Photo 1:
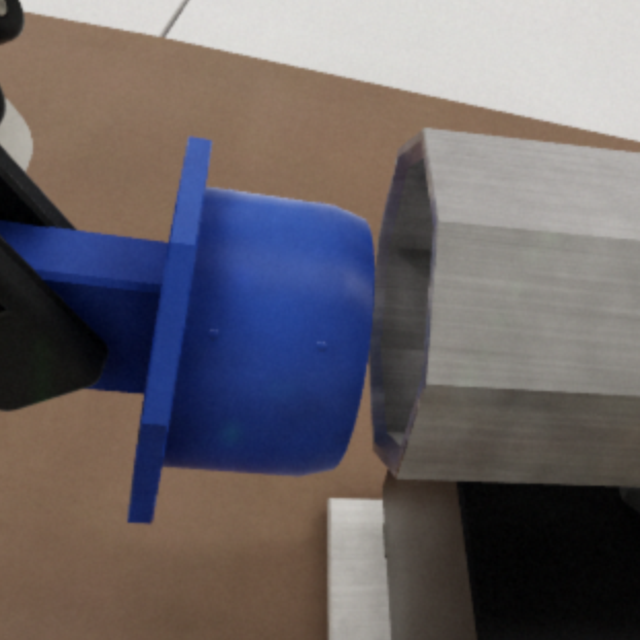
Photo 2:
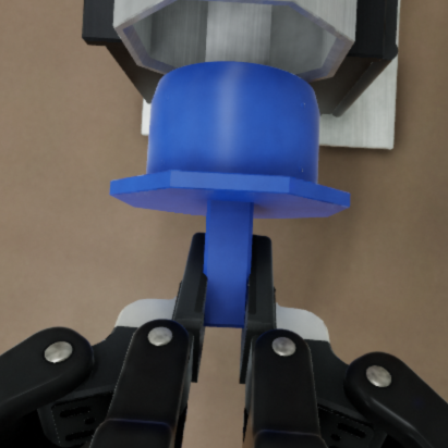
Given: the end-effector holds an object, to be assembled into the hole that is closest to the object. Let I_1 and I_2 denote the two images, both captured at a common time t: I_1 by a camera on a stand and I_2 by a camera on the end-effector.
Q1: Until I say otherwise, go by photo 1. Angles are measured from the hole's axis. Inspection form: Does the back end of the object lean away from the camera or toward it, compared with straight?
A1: The back end leans 3° toward the camera.

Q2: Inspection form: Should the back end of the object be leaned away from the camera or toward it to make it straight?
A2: The back end should be leaned 3° away from the camera.

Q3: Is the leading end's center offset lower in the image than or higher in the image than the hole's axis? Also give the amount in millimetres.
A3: Lower, 8.3 mm

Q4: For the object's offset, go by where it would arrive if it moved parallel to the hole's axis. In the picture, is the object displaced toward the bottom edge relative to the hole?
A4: Yes

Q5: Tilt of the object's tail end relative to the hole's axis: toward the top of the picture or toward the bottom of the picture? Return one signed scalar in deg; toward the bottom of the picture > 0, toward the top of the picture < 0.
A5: -3

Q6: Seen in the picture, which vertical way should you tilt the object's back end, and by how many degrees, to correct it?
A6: Down, 3°

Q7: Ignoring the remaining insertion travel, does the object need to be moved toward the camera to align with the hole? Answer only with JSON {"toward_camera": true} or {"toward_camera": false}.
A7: {"toward_camera": true}

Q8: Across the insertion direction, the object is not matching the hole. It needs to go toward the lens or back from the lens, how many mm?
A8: Toward the lens, 7.7 mm.
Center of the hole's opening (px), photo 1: (396, 298)
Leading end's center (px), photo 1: (345, 340)
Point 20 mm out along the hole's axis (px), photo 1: (283, 289)
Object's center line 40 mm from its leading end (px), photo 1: (118, 315)
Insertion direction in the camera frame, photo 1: [0.97, 0.10, 0.21]
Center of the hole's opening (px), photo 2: (235, 55)
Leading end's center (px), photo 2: (236, 96)
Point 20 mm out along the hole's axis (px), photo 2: (231, 129)
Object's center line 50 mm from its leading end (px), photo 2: (228, 266)
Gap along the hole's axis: 7.5 mm
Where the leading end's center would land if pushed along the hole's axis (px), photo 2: (238, 70)
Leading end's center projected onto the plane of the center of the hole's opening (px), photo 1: (386, 343)
